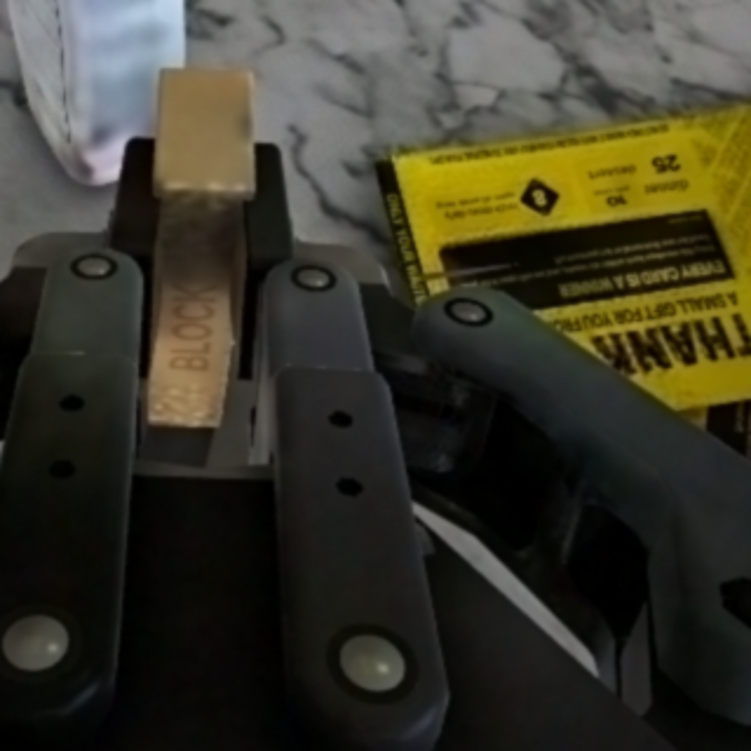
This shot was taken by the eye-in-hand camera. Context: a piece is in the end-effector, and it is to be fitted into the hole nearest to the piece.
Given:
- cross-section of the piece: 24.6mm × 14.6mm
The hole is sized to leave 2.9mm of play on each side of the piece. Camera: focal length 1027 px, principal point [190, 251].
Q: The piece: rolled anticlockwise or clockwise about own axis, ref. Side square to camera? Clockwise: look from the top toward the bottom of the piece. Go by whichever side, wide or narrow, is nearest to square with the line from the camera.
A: Anticlockwise
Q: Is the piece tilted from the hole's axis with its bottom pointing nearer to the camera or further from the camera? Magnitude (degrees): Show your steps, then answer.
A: If it were straight, the piece would be seen about 29° from end-on
It's seen about 29° from end-on
Its top leans 29 - 29 = 0°
Final answer: 0°
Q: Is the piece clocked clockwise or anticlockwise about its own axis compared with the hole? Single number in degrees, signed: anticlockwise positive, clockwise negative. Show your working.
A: Across its bottom, its midline runs from [149, 372] to [220, 375]
Matched to the hole, that would run from [151, 366] to [219, 382]
So it's rolled about 13° anticlockwise
Final answer: +13
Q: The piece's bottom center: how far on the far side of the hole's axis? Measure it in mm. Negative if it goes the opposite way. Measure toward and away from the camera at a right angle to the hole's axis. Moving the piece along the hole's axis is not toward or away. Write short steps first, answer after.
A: Bottom at [185, 374], hole at [177, 411]
Gap along the axis ≈ 43.9 mm
Pushed straight in, it lands at [177, 463]
Its miss has a component of 52.0 px nearer to the camera
Scale that way ≈ 3.71 px/mm
Offset = 52.0 / 3.71 = 14.0 mm
Final answer: -14.0
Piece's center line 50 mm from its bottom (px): [196, 228]
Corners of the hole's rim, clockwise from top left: [153, 351], [230, 369], [203, 475], [121, 455]
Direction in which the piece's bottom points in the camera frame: [-0.04, 0.59, 0.81]
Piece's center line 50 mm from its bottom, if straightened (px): [197, 228]
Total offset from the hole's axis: 14.1 mm
